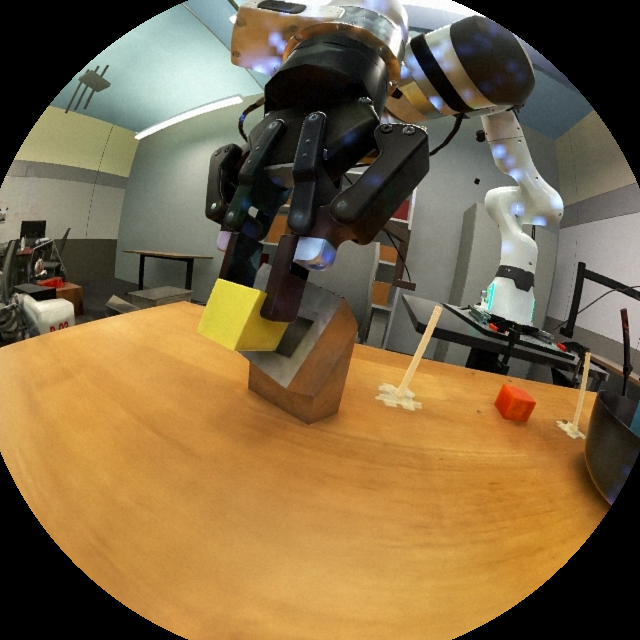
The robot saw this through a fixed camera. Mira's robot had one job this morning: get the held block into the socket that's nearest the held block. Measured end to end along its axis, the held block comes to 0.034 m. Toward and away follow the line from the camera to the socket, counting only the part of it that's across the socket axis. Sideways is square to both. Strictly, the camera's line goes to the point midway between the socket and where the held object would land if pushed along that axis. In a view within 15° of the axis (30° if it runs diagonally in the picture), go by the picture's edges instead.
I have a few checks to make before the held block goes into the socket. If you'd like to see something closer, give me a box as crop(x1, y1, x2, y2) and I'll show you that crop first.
crop(210, 220, 350, 360)
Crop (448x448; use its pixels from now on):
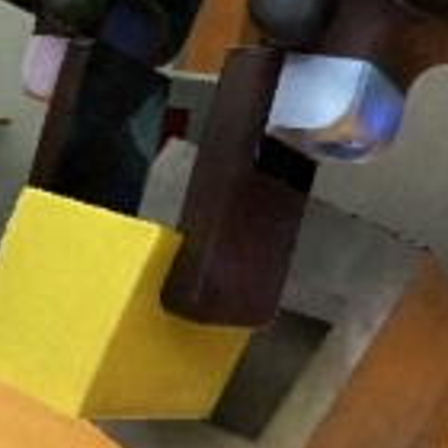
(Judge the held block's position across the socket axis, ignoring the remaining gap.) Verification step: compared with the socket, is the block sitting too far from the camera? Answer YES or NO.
YES
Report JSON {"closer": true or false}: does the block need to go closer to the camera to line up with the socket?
{"closer": true}
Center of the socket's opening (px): [232, 346]
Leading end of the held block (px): [181, 325]
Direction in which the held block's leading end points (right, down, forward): [0.37, 0.11, 0.92]
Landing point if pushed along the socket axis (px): [201, 340]
